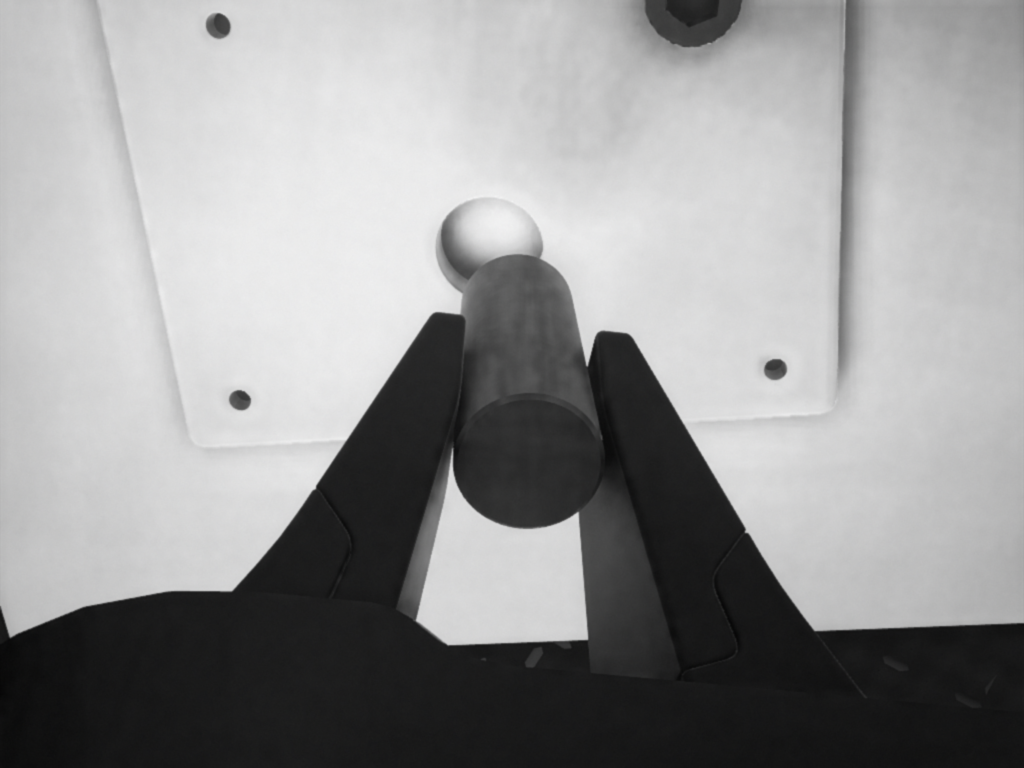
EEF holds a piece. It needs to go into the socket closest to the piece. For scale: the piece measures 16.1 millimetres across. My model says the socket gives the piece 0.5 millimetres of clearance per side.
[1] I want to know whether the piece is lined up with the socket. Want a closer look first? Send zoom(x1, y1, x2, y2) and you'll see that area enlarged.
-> zoom(310, 70, 770, 530)
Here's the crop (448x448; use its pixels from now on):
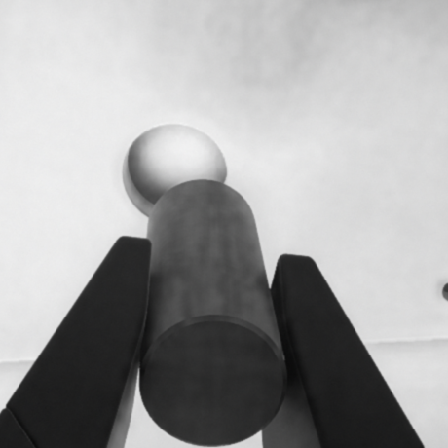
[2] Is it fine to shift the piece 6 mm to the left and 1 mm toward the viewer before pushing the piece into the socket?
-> Not yet. Tilt the piece's tail end 5° to the left, pivoting on its leading end. Then make that move, and slide it straight in.
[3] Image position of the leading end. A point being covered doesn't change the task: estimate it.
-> [201, 230]
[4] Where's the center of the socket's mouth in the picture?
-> [174, 174]
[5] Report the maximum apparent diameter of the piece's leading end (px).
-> 109
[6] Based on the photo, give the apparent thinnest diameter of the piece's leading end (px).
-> 102
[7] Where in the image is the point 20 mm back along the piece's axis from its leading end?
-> [205, 282]
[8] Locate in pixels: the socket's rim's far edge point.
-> [164, 223]
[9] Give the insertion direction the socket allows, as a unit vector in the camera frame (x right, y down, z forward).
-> [0.06, -0.39, 0.92]
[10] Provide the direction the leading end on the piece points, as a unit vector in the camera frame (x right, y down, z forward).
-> [-0.02, -0.40, 0.92]
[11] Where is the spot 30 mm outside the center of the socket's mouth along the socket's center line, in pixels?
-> [158, 235]
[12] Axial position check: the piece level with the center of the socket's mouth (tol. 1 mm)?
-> no
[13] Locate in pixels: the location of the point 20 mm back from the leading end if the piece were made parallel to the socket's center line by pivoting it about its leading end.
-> [193, 281]
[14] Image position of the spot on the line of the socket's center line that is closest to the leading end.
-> [163, 216]
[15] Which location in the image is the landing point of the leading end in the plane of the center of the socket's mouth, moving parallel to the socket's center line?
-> [208, 187]
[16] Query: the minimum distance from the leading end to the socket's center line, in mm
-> 6
